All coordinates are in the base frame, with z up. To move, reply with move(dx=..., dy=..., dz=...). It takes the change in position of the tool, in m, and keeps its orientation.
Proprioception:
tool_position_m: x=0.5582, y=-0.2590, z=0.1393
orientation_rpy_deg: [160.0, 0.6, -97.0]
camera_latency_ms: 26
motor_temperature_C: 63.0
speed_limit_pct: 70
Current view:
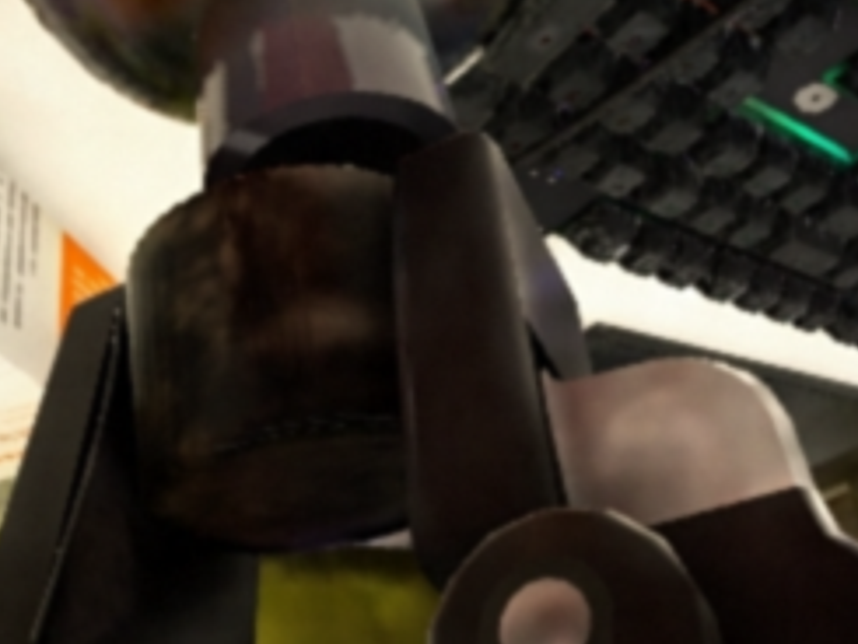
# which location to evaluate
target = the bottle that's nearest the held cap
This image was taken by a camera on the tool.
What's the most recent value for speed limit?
70%
